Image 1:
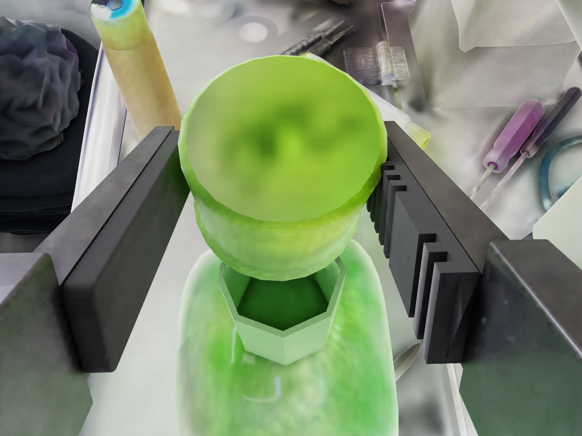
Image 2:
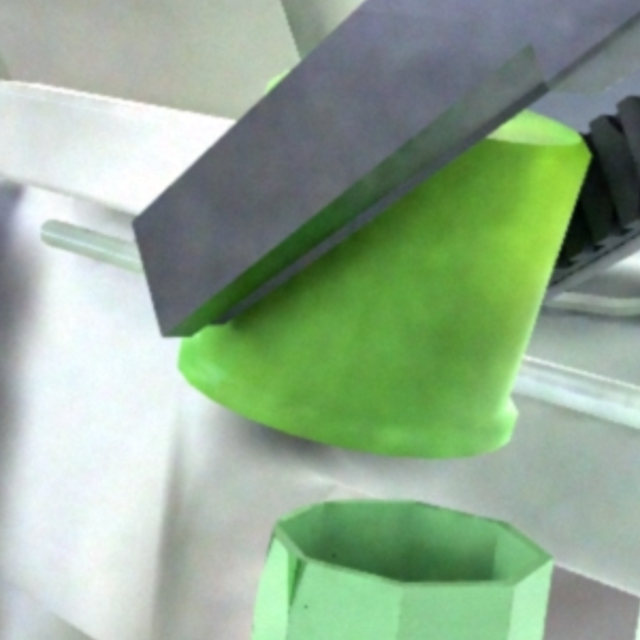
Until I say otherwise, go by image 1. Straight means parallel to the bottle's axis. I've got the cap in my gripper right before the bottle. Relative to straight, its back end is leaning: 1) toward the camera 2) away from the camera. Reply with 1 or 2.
1

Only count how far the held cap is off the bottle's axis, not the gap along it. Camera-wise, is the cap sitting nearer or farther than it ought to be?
farther

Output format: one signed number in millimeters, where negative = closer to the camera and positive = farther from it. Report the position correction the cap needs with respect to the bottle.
-12.1

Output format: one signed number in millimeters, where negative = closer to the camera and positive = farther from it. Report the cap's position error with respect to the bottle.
12.1
